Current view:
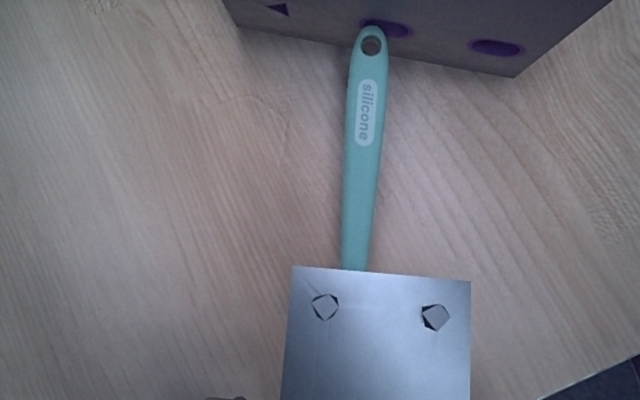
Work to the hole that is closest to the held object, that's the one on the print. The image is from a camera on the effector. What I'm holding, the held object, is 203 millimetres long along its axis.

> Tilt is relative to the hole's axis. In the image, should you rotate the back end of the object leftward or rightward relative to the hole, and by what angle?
Leftward, 8°
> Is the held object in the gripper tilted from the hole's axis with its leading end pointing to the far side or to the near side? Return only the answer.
near side
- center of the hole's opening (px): (385, 28)
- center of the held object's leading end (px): (372, 26)
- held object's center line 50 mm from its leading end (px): (361, 161)
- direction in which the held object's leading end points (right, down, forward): [0.07, -1.00, -0.04]
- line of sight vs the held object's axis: 68°
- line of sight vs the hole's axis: 63°
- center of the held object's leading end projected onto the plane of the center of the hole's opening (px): (372, 25)
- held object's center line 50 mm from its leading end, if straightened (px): (344, 158)
